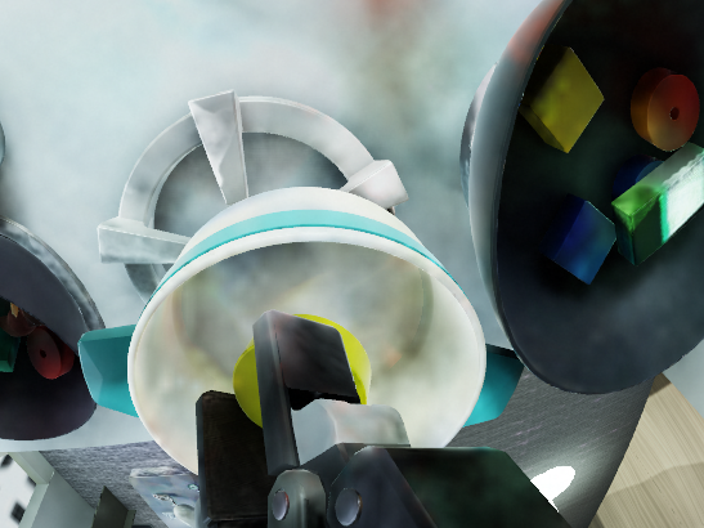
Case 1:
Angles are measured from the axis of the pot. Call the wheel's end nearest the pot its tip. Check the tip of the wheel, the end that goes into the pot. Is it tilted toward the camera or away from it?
Away from it

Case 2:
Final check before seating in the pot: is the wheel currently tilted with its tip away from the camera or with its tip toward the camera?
It is tilted with its tip 5° away from the camera.

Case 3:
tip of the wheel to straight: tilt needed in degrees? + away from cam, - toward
-5°

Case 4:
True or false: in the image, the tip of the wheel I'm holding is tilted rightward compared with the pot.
True

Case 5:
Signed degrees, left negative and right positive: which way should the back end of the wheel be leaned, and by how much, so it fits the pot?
+16°

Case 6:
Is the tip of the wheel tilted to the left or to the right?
The tip is tilted to the right.

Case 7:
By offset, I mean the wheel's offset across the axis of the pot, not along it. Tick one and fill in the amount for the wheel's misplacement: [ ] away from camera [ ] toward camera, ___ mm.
Toward camera, 22 mm

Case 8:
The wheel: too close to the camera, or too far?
Too close

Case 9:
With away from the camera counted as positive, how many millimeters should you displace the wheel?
22 mm
